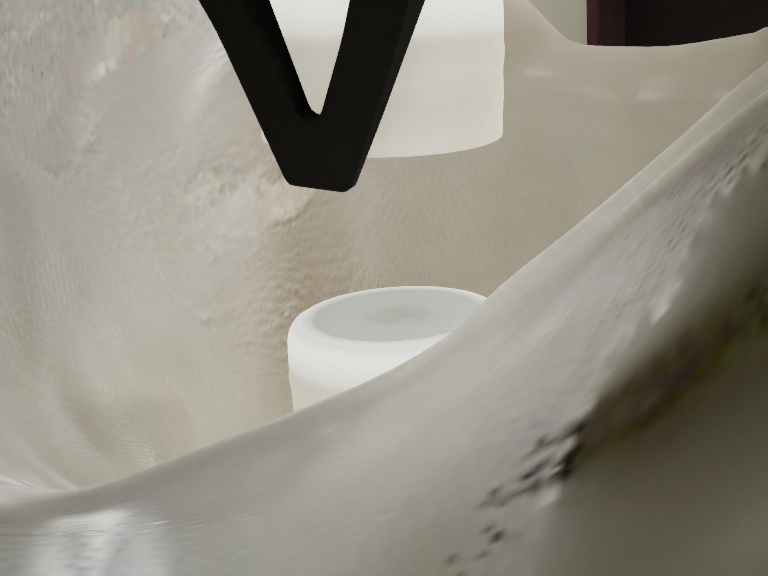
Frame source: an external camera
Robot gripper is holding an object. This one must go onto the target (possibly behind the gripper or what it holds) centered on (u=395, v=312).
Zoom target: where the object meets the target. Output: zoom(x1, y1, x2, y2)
zoom(190, 30, 590, 430)
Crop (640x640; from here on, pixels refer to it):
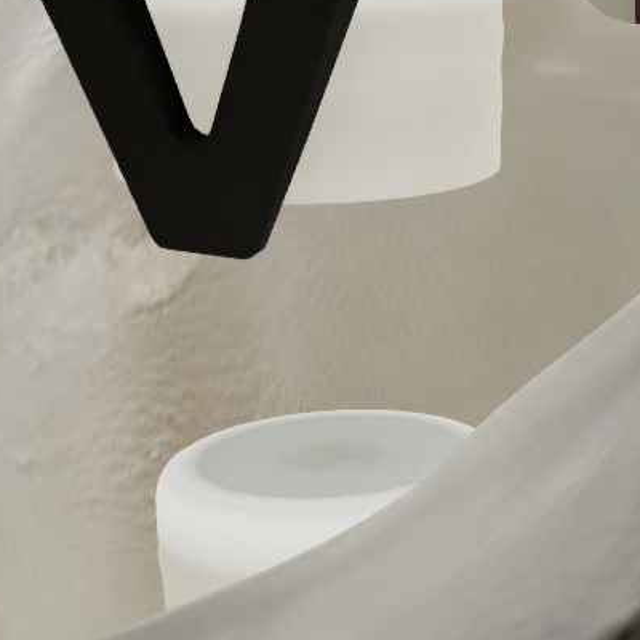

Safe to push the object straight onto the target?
Not yet. Swing the object's back end 3° left and 3° to the far side, pivoting on its bottom. Then push it straight on.
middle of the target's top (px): (329, 452)
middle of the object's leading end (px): (307, 164)
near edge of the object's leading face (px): (309, 204)
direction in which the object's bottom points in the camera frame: [0.02, 0.94, 0.34]
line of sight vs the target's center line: 72°
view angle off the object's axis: 80°

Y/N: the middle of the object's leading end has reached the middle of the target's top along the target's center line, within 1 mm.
no
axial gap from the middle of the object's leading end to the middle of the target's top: 42.3 mm
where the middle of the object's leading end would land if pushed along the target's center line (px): (329, 451)
